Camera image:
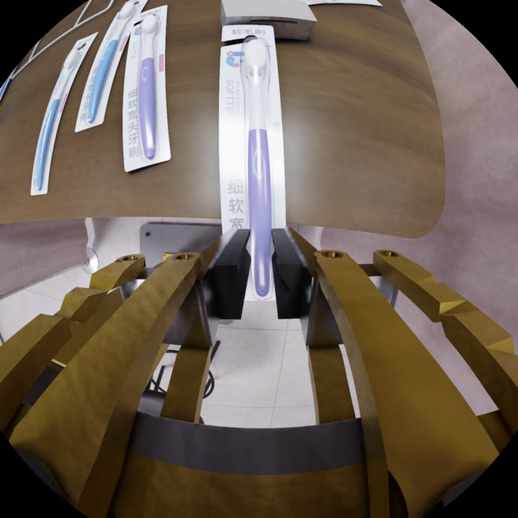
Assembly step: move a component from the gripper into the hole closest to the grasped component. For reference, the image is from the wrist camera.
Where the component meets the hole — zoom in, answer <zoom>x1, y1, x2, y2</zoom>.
<zoom>120, 0, 330, 210</zoom>
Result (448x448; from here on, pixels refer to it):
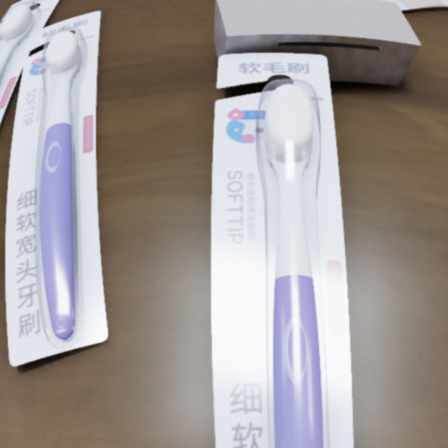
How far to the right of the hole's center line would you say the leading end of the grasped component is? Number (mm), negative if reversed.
-22.6
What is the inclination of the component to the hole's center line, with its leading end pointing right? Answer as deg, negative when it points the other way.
9
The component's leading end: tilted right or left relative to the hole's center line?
right
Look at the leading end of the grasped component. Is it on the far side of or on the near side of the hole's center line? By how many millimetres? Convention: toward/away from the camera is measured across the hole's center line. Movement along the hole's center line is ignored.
6.6 mm to the near side
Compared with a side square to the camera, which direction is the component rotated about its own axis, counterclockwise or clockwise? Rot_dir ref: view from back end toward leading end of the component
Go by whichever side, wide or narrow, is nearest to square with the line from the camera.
clockwise
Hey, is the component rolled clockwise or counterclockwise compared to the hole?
counterclockwise
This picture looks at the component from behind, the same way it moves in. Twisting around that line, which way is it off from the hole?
Counterclockwise.
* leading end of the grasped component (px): (272, 53)
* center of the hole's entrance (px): (331, 44)
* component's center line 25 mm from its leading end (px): (273, 91)
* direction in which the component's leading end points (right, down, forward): [-0.04, -0.97, -0.23]
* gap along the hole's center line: 3.7 mm
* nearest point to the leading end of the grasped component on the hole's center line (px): (333, 49)
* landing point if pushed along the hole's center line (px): (271, 48)
